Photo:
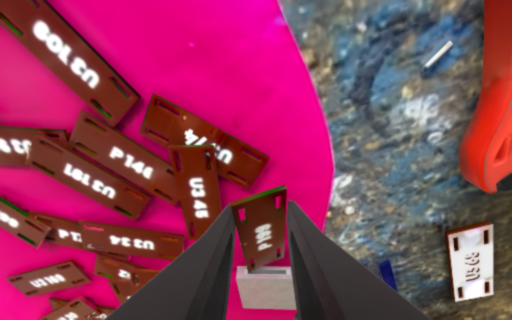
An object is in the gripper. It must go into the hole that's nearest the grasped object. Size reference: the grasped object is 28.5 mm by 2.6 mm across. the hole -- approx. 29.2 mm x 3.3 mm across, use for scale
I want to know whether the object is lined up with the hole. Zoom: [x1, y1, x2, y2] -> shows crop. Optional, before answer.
[170, 160, 330, 320]
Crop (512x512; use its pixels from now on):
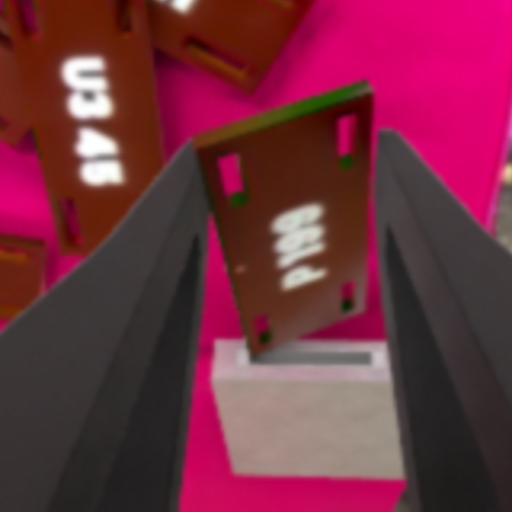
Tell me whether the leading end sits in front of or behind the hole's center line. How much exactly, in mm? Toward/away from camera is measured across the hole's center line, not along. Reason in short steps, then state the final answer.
Leading end at (306, 328), hole at (310, 358)
Gap along the axis ≈ 9.4 mm
Pushed straight in, it lands at (307, 349)
Its miss has a component of 8.9 px away from the viewer
Scale that way ≈ 4.24 px/mm
Offset = 8.9 / 4.24 = 2.1 mm
=> behind, 2.1 mm
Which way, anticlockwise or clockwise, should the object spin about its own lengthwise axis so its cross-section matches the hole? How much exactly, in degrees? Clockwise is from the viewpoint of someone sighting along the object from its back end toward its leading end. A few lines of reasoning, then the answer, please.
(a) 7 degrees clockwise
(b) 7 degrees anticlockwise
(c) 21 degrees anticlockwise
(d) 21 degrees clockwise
Across its leading end, its midline runs from (247, 351) to (363, 306)
Matched to the hole, that would run from (245, 327) to (368, 328)
So it's rolled about 21° anticlockwise
=> d
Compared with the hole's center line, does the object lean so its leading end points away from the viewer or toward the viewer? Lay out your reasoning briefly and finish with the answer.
Leading end at (306, 328)
50 mm back along its center line: (294, 215)
If it were straight, that would be at (297, 187)
The difference has a component of 27.2 px toward the viewer
At about 4.46 px/mm, that's 27.2 / 4.46 = 6.1 mm
Its back end leans asin(6.1 / 50) = 7° that way, so its leading end points away from the viewer
=> away
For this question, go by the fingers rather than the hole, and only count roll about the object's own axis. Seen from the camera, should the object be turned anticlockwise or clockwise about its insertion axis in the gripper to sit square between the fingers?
Clockwise
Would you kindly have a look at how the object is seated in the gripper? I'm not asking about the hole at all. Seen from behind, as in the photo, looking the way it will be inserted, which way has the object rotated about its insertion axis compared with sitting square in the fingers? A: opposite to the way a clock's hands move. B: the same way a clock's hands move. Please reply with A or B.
A
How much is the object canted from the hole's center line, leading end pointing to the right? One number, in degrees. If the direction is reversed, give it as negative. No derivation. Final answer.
1
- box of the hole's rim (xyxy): [248, 350, 372, 366]
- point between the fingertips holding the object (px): (290, 163)
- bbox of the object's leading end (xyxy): [246, 300, 365, 357]
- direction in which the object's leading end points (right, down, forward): [0.07, 0.73, 0.68]
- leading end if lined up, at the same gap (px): (308, 337)
